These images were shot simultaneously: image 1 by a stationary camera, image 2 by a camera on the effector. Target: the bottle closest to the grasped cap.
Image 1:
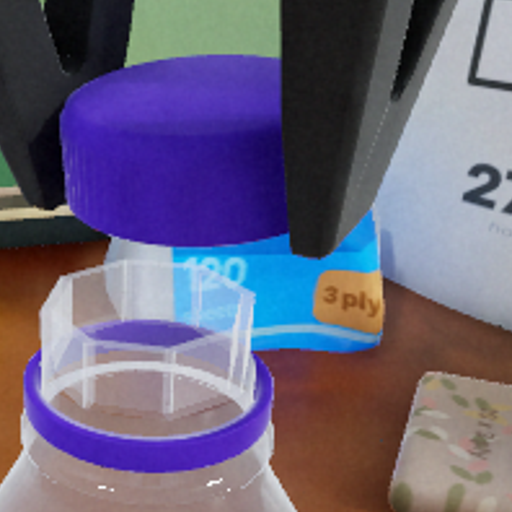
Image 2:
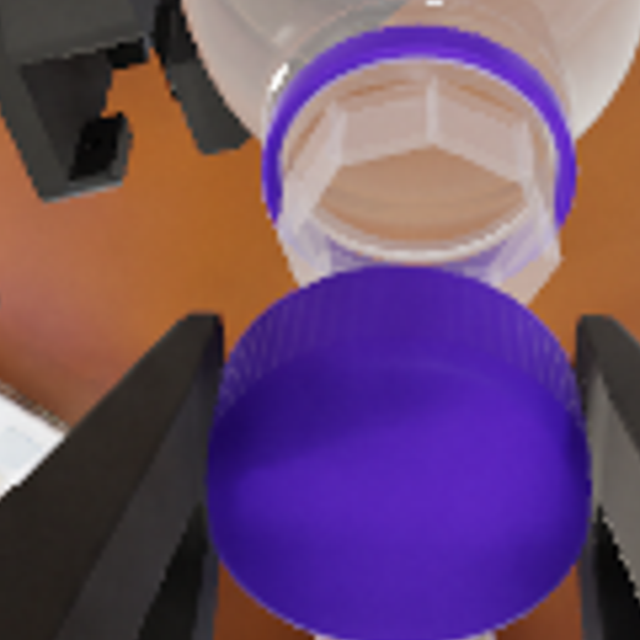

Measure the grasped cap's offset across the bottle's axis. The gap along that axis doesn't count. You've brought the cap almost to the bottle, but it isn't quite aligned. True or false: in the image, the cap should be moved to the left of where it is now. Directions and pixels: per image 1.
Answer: True
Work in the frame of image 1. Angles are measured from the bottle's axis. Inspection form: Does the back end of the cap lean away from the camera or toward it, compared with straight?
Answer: The back end leans 4° toward the camera.
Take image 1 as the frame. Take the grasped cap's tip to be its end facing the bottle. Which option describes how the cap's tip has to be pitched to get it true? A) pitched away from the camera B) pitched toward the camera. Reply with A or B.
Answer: B
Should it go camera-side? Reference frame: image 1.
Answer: Yes.
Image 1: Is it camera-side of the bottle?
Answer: No.
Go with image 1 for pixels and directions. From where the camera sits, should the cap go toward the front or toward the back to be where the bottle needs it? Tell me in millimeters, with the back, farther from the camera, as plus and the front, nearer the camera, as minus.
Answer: -7 mm
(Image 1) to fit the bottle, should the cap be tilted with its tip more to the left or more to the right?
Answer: left
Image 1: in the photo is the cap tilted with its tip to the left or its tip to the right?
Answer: right
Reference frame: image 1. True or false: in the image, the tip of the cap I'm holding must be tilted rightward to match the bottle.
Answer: False
